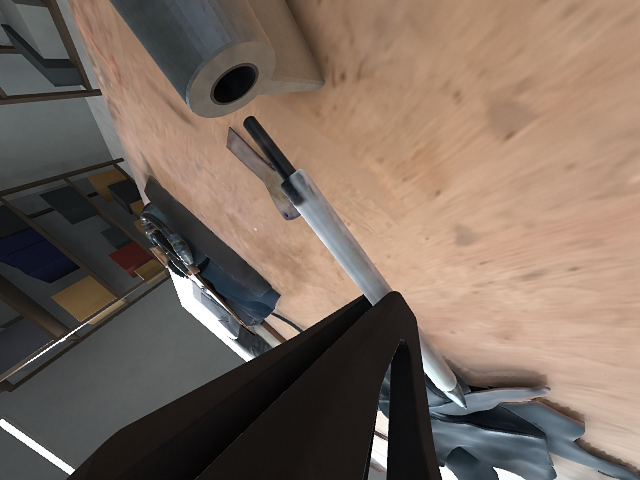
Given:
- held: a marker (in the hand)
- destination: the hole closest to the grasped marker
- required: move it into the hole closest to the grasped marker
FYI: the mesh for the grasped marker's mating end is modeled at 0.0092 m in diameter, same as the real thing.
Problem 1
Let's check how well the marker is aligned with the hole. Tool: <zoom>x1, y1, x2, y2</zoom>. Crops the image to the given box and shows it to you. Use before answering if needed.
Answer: <zoom>150, 30, 350, 230</zoom>
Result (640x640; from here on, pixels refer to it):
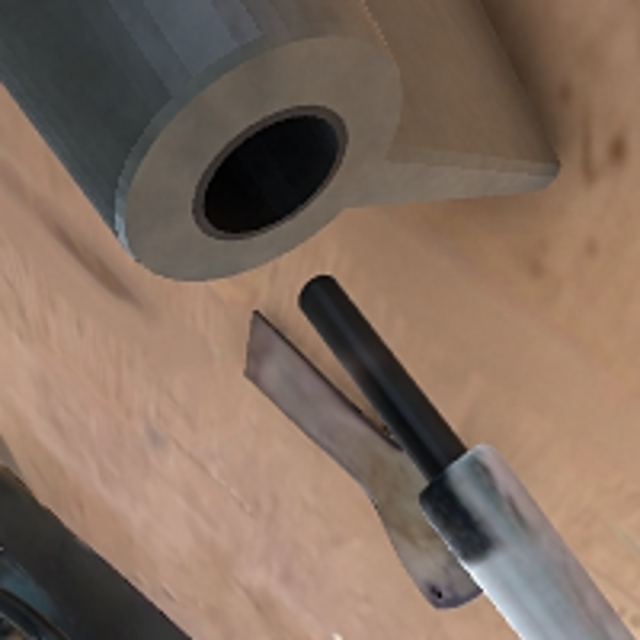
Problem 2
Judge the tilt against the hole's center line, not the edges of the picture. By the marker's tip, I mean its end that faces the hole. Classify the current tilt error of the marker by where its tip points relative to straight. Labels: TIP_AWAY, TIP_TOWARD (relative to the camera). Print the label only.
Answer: TIP_AWAY
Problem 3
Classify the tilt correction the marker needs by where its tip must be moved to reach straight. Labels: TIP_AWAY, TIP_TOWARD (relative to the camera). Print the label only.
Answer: TIP_TOWARD
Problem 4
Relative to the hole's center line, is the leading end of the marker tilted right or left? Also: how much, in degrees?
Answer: left, 4.4°
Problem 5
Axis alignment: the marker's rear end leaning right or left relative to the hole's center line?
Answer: right
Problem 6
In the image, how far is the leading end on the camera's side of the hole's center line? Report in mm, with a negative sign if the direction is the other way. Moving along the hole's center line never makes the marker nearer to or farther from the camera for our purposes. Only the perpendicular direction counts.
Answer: -2
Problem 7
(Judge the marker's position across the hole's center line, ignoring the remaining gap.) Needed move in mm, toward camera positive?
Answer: 2 mm
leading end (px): (312, 286)
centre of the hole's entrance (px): (273, 179)
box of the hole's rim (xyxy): [203, 115, 338, 233]
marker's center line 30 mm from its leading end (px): (525, 568)
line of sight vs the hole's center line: 65.9°
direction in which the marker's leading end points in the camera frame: [-0.60, -0.76, -0.26]
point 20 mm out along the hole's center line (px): (423, 412)
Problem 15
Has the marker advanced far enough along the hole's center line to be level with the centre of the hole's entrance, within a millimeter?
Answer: no
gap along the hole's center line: 7 mm
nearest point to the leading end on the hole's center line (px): (328, 265)
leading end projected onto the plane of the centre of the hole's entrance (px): (258, 205)
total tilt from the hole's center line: 5.3°
